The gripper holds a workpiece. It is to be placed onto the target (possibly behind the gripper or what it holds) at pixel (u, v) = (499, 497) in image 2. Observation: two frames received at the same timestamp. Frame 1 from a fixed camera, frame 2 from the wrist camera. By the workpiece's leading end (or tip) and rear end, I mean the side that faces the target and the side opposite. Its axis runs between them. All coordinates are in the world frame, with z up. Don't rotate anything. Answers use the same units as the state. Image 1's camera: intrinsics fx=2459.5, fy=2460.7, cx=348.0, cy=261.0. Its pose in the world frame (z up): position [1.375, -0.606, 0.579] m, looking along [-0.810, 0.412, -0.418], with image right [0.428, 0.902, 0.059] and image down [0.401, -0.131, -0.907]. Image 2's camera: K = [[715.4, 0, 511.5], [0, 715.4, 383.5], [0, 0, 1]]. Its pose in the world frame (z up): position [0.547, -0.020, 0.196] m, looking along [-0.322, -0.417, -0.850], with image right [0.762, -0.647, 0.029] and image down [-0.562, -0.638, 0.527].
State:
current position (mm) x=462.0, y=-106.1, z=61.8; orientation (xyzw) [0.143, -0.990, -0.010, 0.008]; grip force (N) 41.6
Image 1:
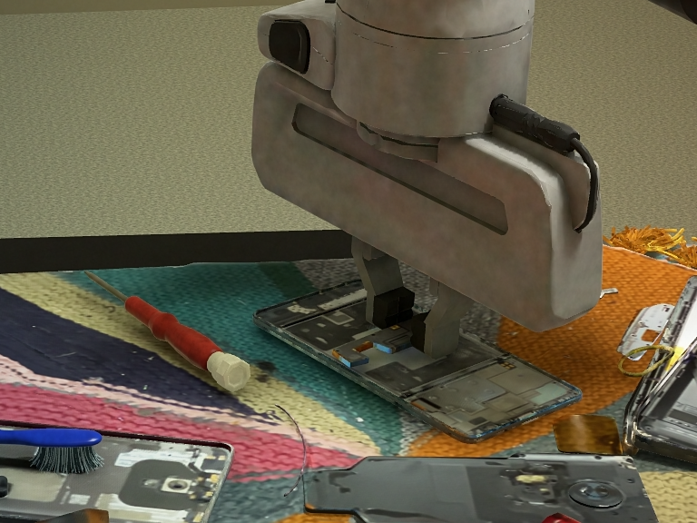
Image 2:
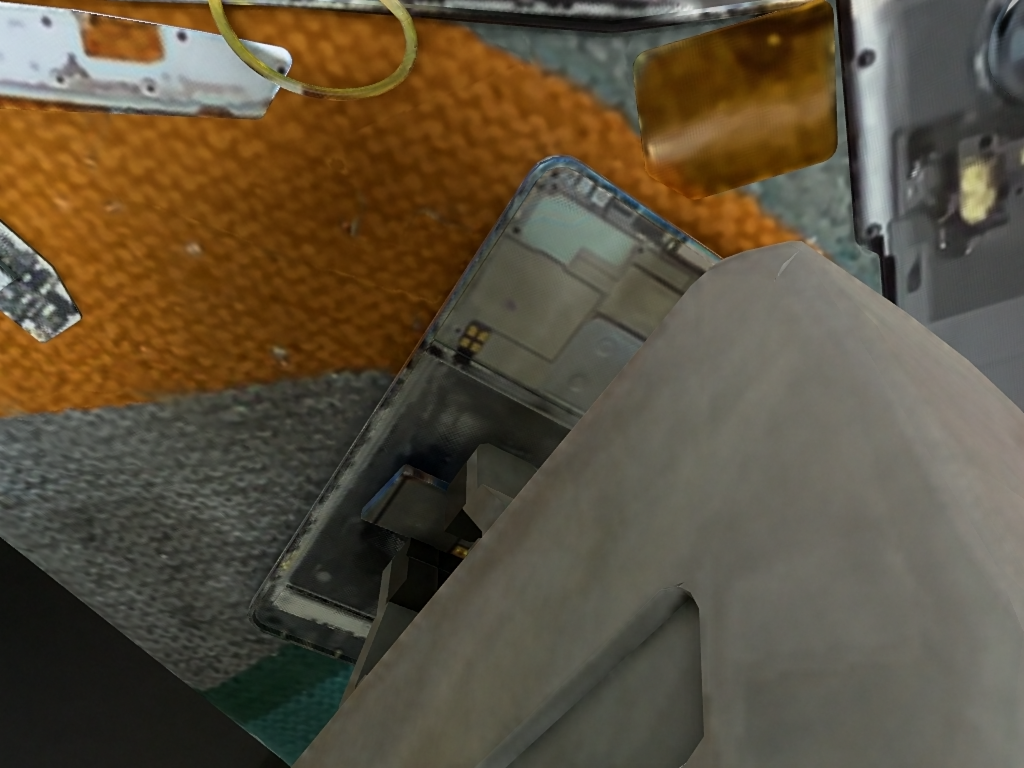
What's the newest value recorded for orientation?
[0.143, -0.990, -0.010, 0.008]
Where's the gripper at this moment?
x=462.0, y=-106.1, z=61.8
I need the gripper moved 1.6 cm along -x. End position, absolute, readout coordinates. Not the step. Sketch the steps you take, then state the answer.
Now at x=462.0, y=-106.1, z=61.8
Move by x=-16.0, y=0.0, z=0.0
x: 462.0 - 16.0 = 446.0
y: -106.1 + 0.0 = -106.1
z: 61.8 + 0.0 = 61.8
So: x=446.0, y=-106.1, z=61.8
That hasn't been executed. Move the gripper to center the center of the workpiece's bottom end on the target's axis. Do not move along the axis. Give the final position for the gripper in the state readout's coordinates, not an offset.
x=469.0, y=-98.6, z=61.8
